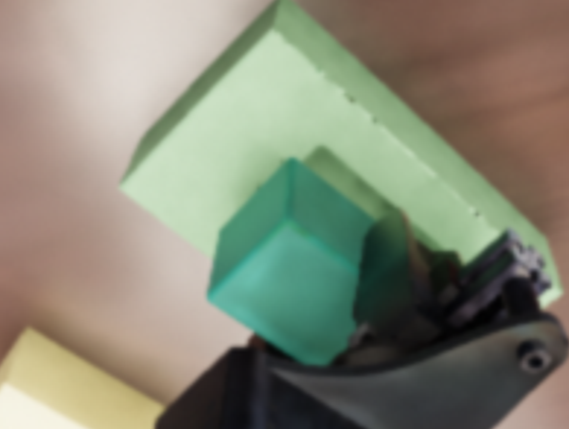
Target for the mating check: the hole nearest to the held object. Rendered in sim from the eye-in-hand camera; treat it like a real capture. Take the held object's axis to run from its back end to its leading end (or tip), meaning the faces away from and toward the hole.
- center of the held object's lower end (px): x=346, y=261
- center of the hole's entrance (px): x=366, y=252
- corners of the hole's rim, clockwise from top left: x=240, y=217, x=321, y=142, x=485, y=285, x=405, y=345
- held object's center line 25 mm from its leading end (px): x=348, y=323
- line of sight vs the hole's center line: 35°
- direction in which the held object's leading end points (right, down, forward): [-0.07, -0.55, 0.83]
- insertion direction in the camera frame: [-0.05, -0.56, 0.83]
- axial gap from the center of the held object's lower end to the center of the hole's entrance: 0.8 cm
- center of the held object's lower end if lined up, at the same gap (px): x=367, y=269
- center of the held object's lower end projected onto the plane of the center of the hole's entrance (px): x=346, y=244
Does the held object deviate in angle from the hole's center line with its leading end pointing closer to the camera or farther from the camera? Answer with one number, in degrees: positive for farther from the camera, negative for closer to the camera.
1
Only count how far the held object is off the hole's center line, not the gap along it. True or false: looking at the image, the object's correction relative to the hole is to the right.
True
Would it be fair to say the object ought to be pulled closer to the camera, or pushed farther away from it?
pushed
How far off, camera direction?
3 mm too close to the camera.
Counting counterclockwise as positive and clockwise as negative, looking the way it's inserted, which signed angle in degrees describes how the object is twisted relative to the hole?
2°
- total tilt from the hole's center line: 1°
